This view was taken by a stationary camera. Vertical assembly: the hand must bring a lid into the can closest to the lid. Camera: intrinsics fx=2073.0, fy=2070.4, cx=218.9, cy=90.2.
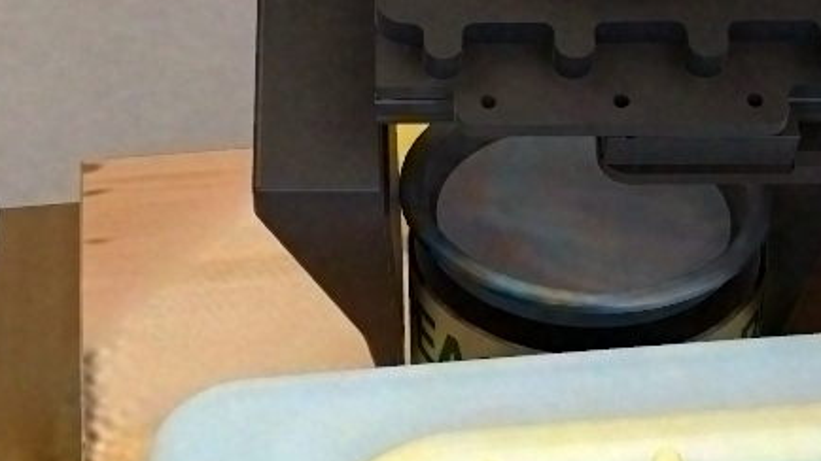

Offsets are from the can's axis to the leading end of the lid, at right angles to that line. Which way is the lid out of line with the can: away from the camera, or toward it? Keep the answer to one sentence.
It is out of line away from the camera.
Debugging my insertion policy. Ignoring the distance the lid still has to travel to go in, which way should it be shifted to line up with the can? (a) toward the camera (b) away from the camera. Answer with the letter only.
a
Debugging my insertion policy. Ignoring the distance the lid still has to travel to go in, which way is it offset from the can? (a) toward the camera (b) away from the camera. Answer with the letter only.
b
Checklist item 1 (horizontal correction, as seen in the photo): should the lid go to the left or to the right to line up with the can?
Right
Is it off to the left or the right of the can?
left
